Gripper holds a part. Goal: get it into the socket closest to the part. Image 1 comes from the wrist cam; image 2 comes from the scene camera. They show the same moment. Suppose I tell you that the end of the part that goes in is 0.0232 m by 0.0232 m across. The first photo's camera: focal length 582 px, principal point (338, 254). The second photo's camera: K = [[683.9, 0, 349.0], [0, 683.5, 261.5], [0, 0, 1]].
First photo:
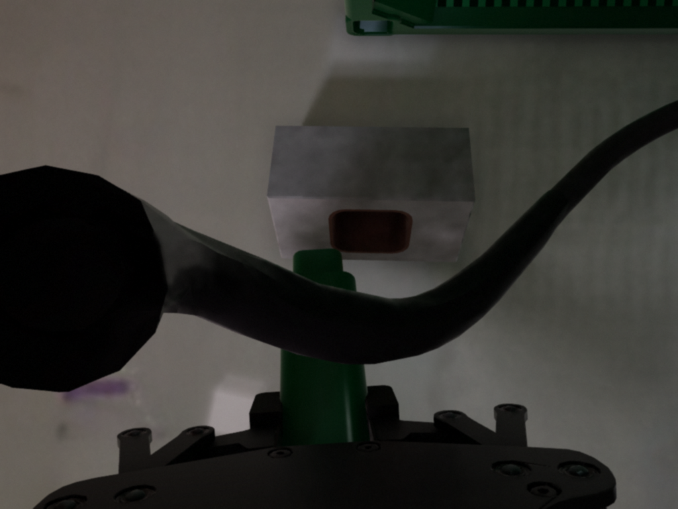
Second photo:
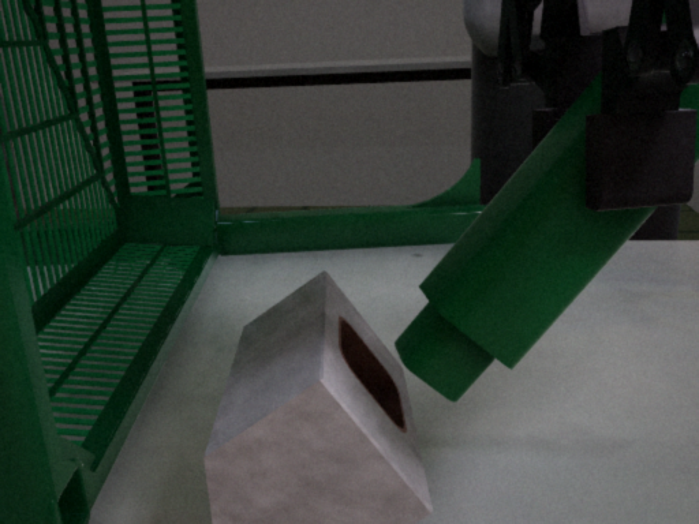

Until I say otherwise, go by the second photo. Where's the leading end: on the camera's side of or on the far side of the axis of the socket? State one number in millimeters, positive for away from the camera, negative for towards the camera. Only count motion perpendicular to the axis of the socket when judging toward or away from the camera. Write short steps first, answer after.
The second photo: leading end at (423, 373), socket at (371, 372)
The first photo: leading end at (317, 264), socket at (370, 232)
Let g be the gap along the axis, d the offset away from the second photo's camera, and s the offset downward in the second photo
s ≈ 6.9 mm
In the second photo it looks 9.6 mm out along the axis: 0.97 g + 0.23 d = 9.6
In the first photo it looks -17.3 mm across the axis (right is positive): 0.9 d - 0.44 s = -17.3
Solving: g = 13.7 mm, d = -15.8 mm
Answer: -15.8
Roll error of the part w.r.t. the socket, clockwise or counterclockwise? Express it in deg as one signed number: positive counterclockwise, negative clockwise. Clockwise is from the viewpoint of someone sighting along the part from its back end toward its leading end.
-1
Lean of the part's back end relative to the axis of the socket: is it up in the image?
yes
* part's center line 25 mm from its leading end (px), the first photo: (320, 324)
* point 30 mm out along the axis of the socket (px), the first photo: (368, 311)
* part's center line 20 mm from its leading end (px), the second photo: (481, 305)
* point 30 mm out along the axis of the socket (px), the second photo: (471, 306)
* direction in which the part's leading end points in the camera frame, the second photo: [-0.63, 0.77, 0.13]
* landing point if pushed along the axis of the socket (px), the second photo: (373, 405)
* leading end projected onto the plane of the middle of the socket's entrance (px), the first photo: (320, 230)
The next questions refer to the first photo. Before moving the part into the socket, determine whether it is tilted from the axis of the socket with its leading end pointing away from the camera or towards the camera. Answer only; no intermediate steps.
away
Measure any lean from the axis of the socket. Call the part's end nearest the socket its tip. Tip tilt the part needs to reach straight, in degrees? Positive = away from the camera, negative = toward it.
-15°
